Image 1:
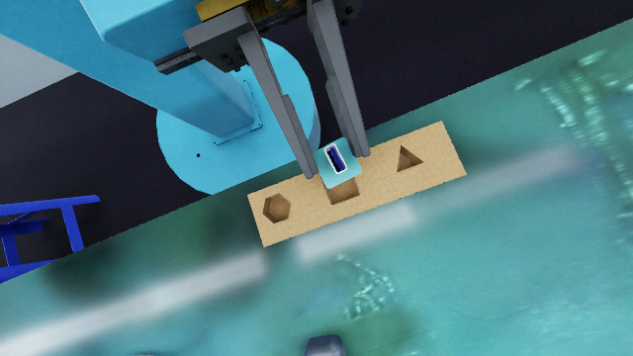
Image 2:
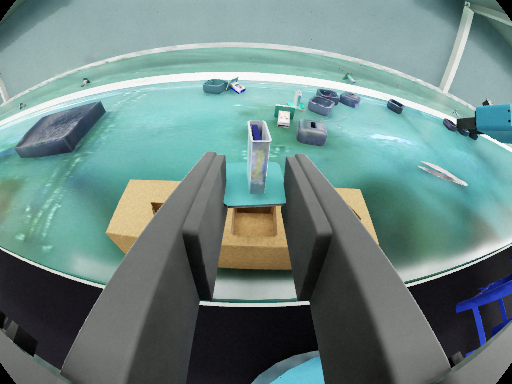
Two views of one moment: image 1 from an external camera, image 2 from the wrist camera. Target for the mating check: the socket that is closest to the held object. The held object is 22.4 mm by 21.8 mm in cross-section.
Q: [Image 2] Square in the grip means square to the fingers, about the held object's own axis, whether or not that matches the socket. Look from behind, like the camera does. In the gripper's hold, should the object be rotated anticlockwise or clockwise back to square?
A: It should be rotated clockwise by 6 degrees.
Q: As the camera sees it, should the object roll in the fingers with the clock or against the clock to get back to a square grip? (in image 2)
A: with the clock
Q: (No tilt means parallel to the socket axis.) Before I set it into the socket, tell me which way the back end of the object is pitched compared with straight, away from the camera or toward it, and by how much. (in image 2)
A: Away from the camera by 4°
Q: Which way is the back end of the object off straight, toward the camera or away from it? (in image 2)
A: Away from the camera, by 4°.
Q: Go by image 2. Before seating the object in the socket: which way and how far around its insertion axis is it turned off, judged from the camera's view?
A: counterclockwise 7°
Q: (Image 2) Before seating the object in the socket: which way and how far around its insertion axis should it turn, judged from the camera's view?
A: clockwise 7°
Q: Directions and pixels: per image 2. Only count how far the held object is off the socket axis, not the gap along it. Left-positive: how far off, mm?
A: 1.1 mm
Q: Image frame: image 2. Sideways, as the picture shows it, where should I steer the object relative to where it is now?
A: Further right
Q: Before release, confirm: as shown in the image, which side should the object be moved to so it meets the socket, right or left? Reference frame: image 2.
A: Right
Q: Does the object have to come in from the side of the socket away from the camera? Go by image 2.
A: No
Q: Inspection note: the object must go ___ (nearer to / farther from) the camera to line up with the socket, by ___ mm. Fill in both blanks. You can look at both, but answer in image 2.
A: Farther from, 10.3 mm
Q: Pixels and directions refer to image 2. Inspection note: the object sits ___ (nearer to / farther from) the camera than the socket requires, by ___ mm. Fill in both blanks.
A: Nearer to, 10.3 mm
